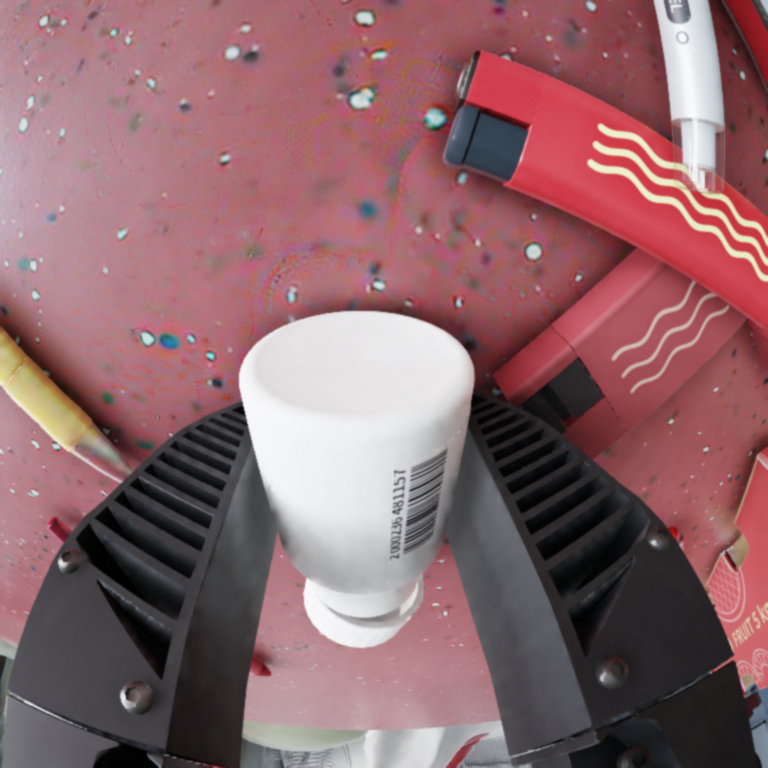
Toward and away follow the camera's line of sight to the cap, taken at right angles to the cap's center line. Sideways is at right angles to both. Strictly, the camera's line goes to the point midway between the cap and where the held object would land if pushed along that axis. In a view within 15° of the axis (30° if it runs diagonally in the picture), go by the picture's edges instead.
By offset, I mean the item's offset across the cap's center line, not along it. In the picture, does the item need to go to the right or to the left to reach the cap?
It needs to go to the right.
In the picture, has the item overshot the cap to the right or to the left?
It has overshot to the left.
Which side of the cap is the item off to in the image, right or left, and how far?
Left, 1.9 mm
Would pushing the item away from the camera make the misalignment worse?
No
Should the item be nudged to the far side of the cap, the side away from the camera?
Yes
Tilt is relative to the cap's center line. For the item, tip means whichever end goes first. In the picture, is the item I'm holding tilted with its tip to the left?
No
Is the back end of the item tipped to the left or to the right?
left
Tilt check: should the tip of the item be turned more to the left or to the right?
left
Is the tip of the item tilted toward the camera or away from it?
away
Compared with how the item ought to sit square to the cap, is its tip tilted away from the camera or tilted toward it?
Away from the camera
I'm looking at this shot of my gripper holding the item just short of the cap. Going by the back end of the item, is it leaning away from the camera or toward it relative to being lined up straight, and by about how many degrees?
Toward the camera, 7°
